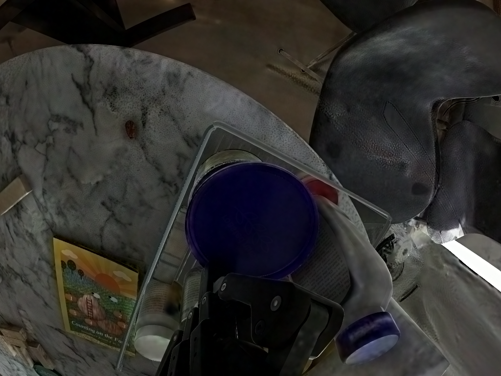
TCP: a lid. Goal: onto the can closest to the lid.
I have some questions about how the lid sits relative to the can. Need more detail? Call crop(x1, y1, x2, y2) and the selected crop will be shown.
crop(140, 80, 370, 310)
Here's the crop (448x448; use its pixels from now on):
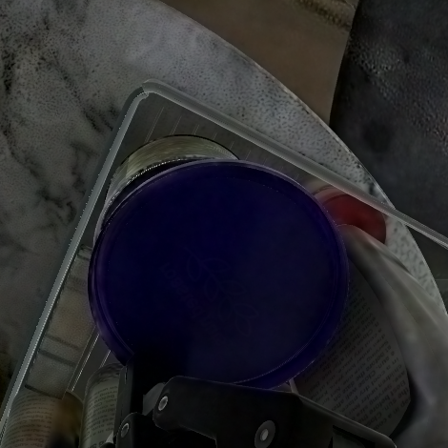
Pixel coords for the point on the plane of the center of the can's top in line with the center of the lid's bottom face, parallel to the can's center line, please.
(202, 236)
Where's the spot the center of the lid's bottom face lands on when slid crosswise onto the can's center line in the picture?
(205, 305)
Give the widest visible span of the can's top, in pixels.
197 px
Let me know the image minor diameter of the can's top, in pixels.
181 px
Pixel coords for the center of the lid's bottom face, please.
(218, 284)
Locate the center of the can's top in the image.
(192, 253)
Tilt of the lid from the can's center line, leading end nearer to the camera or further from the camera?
further
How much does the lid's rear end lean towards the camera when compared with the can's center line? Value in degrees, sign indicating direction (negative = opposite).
3
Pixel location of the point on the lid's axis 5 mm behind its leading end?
(219, 290)
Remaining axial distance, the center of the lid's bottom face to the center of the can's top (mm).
48 mm
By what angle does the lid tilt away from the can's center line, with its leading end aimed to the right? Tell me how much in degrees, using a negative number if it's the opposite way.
3
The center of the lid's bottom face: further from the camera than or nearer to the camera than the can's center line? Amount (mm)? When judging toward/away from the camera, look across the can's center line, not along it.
nearer, 6 mm
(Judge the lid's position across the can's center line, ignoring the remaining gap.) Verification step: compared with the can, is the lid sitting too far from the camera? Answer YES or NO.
NO
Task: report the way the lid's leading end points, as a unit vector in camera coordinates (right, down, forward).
[-0.07, -0.26, 0.96]
